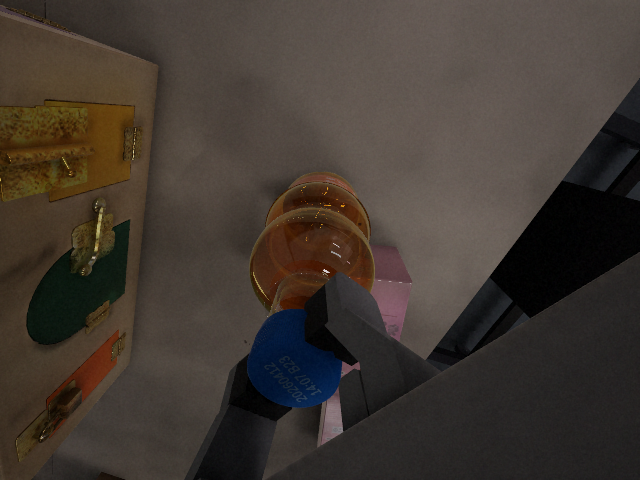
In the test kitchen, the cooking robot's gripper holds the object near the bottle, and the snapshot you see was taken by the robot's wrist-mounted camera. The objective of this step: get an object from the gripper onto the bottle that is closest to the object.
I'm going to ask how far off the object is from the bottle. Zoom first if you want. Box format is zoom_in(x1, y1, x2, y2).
zoom_in(240, 250, 390, 400)
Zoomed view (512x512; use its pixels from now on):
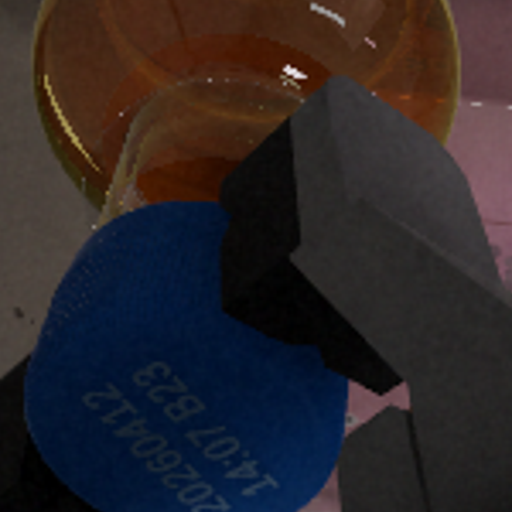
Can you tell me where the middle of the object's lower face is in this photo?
(206, 313)
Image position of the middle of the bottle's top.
(222, 224)
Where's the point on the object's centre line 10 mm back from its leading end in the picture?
(186, 397)
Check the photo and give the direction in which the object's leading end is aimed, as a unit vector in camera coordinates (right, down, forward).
[0.11, -0.39, 0.91]
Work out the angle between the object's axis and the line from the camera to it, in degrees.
45 degrees
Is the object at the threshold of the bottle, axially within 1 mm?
No
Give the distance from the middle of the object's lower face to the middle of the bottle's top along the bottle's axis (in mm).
11.3 mm
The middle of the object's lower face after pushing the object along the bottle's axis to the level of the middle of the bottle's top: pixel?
(218, 237)
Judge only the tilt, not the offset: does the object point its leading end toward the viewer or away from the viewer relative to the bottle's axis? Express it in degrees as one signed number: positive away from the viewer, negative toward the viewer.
-1
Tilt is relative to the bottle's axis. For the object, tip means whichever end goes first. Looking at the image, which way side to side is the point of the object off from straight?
Right
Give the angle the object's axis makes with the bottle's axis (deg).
3 degrees
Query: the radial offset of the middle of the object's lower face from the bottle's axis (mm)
1.9 mm
